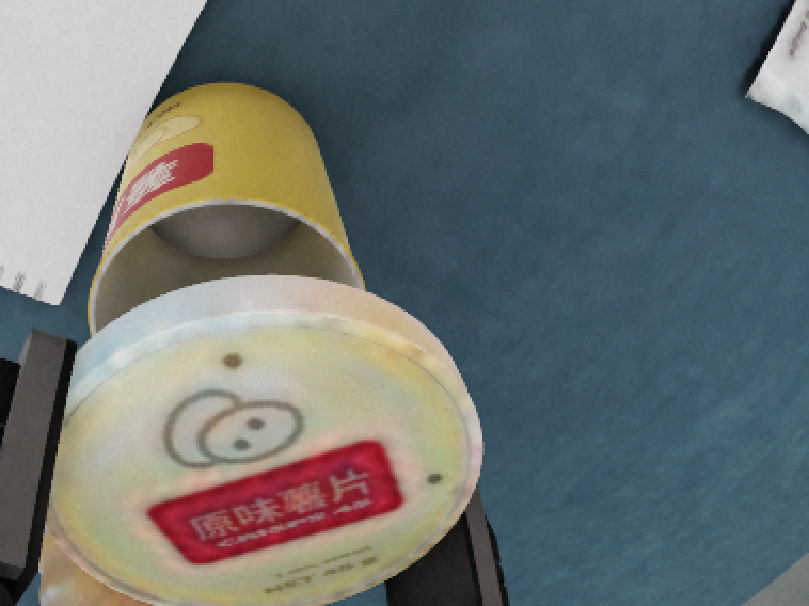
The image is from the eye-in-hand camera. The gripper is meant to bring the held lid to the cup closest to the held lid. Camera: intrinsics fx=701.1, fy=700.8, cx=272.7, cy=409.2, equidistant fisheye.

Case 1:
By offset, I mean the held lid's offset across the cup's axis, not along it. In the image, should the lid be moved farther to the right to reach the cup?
No
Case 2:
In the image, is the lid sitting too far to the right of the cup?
Yes
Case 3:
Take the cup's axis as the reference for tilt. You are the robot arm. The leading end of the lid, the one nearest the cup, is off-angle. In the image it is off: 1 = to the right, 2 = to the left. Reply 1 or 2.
2
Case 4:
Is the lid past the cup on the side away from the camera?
No
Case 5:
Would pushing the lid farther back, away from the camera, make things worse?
No
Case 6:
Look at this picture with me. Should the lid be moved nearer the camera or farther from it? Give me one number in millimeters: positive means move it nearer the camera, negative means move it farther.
-14.9 mm
